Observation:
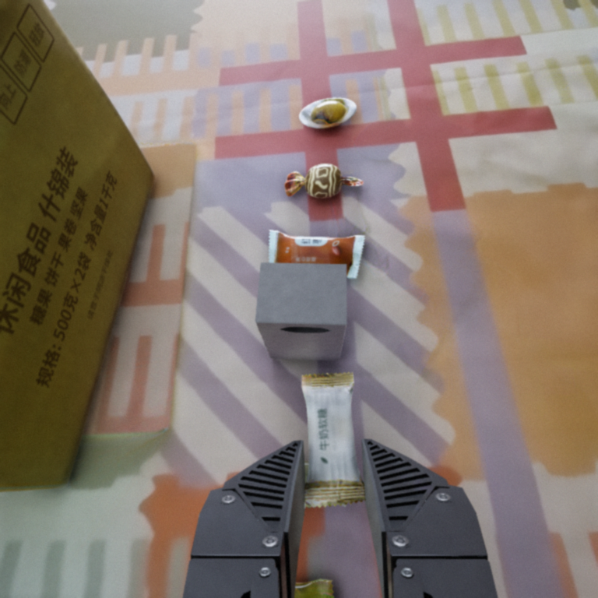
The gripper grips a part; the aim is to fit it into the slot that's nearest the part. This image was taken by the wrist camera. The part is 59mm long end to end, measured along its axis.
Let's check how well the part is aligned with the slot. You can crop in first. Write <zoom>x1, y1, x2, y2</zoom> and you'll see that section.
<zoom>140, 270, 450, 580</zoom>
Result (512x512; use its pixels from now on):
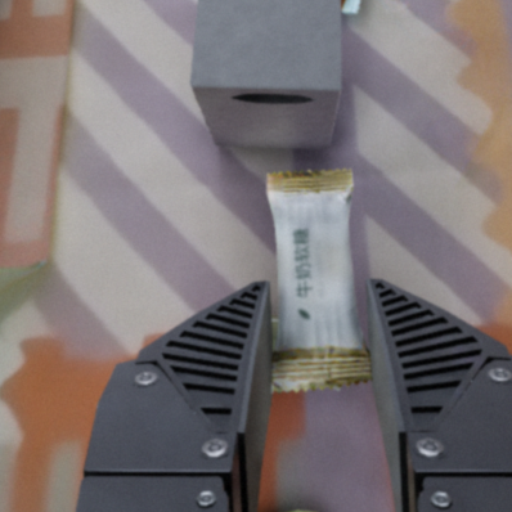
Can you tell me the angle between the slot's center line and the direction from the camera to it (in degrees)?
71.1 degrees
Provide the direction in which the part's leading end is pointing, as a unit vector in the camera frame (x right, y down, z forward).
[-0.03, -0.88, 0.47]
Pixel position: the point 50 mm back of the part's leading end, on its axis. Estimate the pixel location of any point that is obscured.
[321, 355]
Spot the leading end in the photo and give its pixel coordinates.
[309, 169]
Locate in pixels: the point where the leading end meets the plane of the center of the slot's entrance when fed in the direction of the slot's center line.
[310, 107]
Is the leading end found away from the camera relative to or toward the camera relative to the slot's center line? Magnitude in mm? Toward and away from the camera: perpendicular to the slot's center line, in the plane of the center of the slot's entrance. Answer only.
away, 7.4 mm
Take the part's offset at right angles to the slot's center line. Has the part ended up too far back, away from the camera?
Yes
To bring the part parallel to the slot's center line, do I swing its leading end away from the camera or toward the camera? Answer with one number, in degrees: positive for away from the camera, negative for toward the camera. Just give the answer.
-4.3
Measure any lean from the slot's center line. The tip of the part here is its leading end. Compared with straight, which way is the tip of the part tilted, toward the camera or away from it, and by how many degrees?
Away from the camera, 4.3°
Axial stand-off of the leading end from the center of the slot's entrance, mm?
19.3 mm
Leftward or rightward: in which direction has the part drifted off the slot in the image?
Rightward
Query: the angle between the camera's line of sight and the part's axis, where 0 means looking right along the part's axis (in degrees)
73.1 degrees
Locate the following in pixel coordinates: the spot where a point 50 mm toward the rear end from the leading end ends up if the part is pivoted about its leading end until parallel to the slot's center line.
[306, 355]
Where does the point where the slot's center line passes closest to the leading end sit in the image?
[271, 162]
